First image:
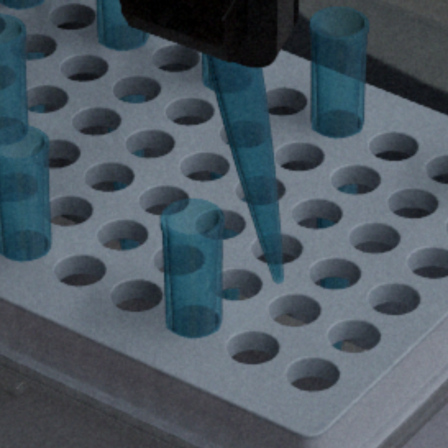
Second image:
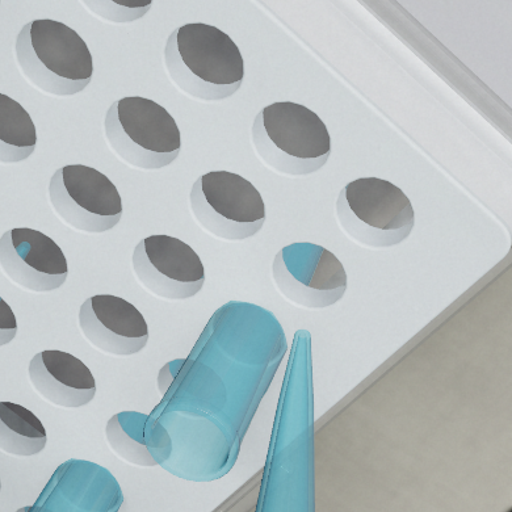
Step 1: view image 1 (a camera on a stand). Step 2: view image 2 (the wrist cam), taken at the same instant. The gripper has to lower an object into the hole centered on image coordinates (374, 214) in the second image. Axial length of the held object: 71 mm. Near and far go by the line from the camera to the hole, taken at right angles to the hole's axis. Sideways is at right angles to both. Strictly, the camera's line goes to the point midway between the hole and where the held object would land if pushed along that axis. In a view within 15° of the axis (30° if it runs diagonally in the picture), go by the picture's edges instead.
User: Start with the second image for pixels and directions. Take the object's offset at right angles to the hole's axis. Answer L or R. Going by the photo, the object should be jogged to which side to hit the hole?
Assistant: R

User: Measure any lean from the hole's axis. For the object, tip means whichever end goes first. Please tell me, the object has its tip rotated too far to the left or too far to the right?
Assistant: Too far to the left.

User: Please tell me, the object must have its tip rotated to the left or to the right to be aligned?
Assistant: To the right.

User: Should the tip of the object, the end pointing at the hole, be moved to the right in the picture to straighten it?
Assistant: Yes

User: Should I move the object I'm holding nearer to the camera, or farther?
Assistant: I should move it nearer.

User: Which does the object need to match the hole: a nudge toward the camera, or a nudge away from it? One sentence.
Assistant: It needs a nudge toward the camera.

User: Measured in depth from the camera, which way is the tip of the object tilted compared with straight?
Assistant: Toward the camera

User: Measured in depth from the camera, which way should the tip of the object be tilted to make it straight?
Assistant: Away from the camera

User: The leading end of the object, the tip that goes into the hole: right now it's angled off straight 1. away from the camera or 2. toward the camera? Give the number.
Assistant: 2
